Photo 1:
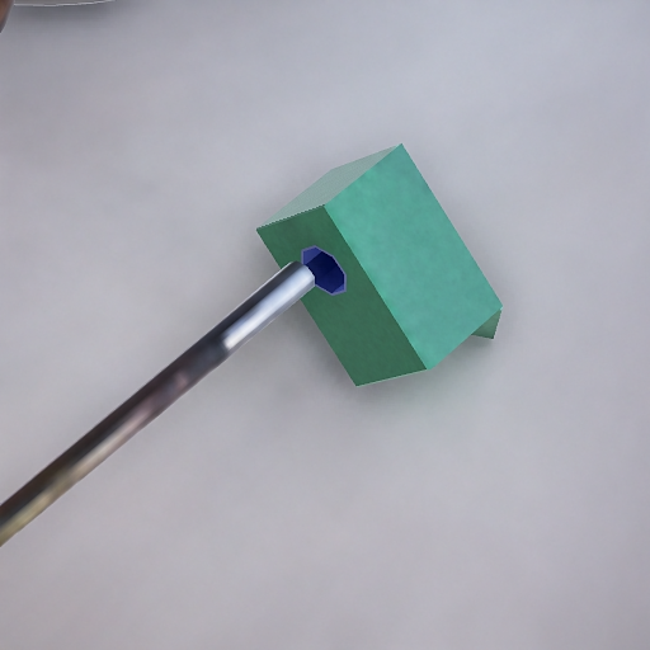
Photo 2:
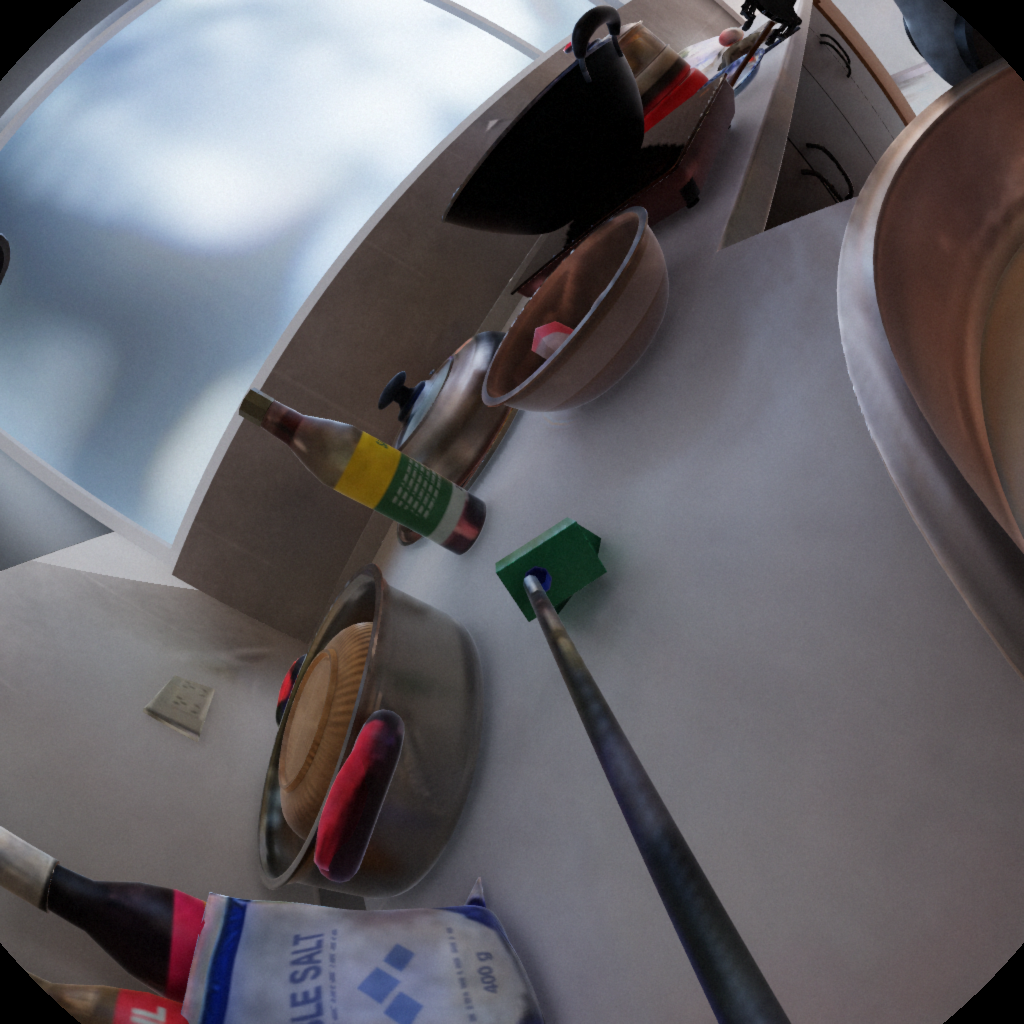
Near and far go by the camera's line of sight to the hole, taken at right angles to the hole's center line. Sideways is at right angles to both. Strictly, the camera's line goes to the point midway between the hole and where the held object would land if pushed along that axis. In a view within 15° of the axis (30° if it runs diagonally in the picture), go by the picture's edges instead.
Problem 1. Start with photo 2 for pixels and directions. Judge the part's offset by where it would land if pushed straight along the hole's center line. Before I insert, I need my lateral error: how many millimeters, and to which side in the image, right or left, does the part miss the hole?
3.9 mm, left
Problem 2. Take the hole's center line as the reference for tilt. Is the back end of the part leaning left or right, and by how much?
Right, 1.8°
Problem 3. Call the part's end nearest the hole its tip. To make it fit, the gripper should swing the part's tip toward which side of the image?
Right
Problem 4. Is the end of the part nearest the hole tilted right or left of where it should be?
left
